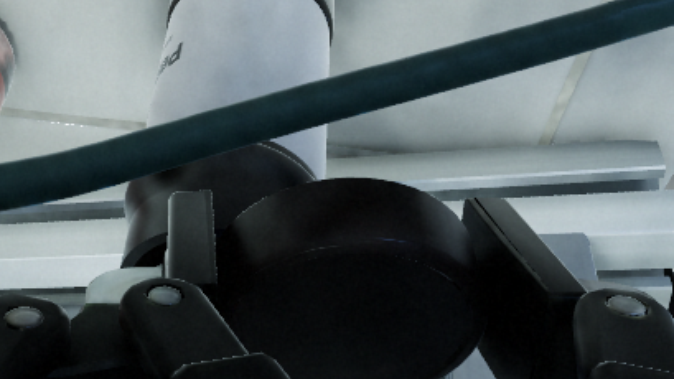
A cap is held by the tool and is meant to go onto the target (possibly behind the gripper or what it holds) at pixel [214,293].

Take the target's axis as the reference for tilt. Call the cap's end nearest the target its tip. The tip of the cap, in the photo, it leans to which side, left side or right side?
left
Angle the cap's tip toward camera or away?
toward
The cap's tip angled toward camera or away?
away
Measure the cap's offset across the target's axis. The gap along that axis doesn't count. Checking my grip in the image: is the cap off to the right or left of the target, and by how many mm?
Right, 22.8 mm
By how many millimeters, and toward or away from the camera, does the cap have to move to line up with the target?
23.1 mm away from the camera.
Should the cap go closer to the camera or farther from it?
Farther
